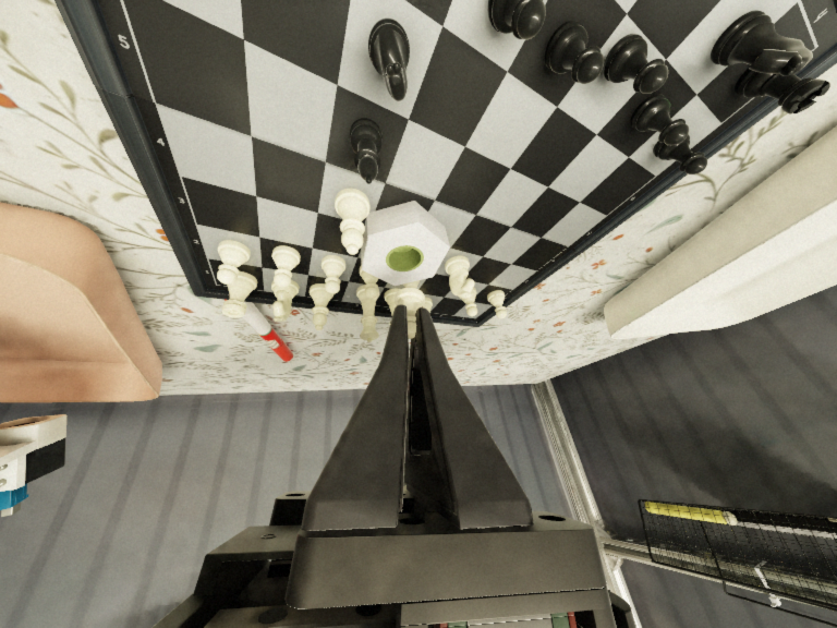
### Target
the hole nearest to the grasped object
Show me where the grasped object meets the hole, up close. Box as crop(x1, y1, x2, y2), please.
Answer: crop(300, 210, 470, 380)
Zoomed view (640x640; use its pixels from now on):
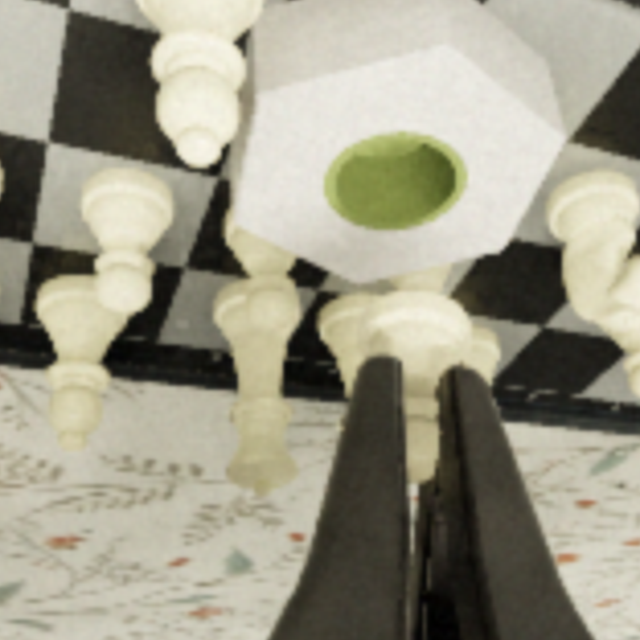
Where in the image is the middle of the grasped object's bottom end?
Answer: [414, 326]
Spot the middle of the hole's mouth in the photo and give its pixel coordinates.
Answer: [395, 184]
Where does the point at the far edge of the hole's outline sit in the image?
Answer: [401, 223]
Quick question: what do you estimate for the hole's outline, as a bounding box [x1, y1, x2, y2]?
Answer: [334, 140, 455, 223]
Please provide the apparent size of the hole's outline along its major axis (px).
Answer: 122
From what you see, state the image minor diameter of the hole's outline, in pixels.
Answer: 83
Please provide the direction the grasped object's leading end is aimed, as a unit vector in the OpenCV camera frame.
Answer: [-0.01, -0.80, 0.60]
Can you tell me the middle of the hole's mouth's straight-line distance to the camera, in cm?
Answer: 14.9 cm
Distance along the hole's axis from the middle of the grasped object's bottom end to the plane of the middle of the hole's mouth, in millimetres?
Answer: 29 mm
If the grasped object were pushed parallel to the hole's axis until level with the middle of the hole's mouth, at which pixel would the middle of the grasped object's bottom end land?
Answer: [393, 165]
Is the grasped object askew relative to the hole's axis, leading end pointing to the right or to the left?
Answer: right
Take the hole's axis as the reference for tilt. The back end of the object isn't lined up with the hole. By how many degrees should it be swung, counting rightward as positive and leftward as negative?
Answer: +6°
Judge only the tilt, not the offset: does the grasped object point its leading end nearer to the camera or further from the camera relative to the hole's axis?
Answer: further
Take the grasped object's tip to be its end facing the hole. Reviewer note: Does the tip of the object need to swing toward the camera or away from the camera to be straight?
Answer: The tip needs to swing 8° toward the camera.
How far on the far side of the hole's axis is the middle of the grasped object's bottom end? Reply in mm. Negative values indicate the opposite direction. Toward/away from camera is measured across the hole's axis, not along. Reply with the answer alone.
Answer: -4
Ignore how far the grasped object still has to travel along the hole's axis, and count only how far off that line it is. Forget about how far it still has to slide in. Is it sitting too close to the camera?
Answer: Yes
